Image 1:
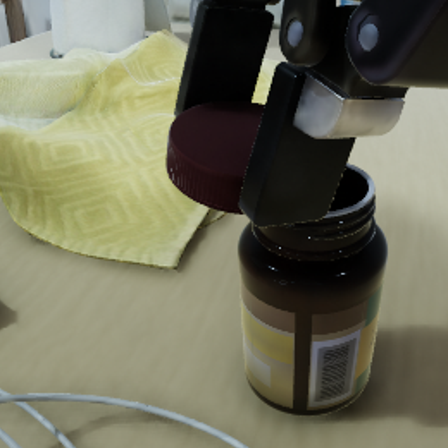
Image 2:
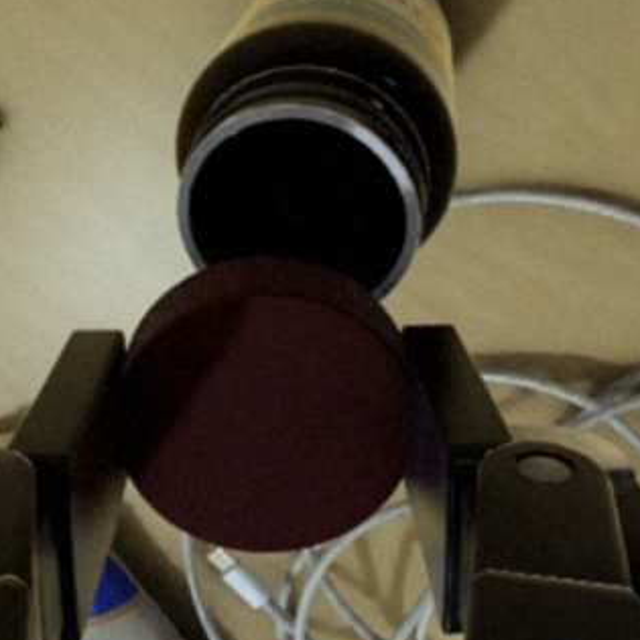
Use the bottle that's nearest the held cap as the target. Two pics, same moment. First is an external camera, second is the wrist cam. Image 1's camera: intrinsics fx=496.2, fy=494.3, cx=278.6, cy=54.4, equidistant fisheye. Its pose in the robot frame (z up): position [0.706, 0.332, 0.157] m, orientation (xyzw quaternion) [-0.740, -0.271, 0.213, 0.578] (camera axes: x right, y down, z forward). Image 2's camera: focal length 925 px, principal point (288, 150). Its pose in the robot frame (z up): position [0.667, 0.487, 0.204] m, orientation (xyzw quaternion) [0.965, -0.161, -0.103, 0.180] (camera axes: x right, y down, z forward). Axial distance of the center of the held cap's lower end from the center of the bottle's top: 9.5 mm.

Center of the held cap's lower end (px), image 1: (242, 167)
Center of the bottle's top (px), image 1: (315, 183)
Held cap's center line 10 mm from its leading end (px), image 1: (246, 136)
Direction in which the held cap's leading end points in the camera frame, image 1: [-0.13, 0.93, 0.33]
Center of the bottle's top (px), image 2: (295, 221)
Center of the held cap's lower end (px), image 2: (267, 386)
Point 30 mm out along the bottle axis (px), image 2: (260, 341)
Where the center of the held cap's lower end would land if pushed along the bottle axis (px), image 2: (277, 348)
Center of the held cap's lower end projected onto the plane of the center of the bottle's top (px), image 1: (243, 198)
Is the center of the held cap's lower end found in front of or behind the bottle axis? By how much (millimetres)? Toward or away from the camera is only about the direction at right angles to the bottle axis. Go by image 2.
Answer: Behind, 21.7 mm
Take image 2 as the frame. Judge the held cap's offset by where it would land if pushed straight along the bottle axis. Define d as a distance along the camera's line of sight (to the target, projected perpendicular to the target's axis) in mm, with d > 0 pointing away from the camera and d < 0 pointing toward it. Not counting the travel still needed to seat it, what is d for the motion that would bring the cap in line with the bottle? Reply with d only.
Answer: -21.7
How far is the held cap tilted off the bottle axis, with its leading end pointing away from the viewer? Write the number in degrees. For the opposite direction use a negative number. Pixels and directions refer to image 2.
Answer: +6
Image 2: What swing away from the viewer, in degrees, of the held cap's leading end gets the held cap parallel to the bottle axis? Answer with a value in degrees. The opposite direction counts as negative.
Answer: -6
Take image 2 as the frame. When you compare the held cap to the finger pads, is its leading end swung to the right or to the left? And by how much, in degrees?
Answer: 0°
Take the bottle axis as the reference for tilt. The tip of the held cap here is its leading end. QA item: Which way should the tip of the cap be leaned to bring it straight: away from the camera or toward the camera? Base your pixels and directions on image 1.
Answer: The tip should be leaned 6° toward the camera.
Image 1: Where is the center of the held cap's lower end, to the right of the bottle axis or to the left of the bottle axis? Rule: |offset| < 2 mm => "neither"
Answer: Left
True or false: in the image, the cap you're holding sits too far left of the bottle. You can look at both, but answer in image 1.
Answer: True
